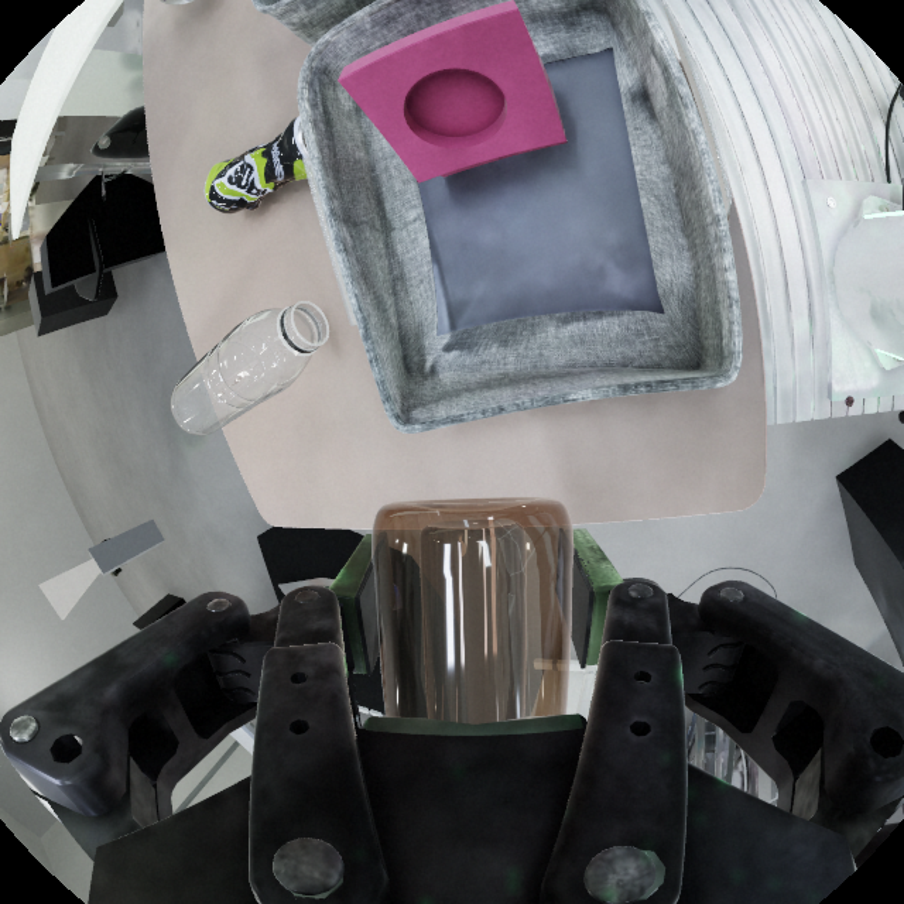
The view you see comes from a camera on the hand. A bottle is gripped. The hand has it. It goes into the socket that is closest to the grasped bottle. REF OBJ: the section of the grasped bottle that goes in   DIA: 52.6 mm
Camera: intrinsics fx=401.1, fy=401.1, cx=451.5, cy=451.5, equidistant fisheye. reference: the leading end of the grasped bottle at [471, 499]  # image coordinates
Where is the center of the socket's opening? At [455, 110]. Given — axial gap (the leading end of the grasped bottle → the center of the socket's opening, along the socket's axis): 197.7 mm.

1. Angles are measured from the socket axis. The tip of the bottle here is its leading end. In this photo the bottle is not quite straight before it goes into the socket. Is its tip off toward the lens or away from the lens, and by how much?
Toward the lens, 7°
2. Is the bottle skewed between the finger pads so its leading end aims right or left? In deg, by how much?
1° left
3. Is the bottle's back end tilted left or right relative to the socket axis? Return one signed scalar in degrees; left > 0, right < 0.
-1
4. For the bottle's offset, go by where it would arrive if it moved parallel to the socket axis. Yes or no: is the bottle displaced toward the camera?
Yes
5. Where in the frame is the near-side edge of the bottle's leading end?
[473, 502]
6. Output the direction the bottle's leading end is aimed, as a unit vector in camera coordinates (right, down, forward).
[-0.03, -0.99, 0.10]
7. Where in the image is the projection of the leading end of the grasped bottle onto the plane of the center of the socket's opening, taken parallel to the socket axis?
[461, 94]
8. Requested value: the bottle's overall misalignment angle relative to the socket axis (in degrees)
7
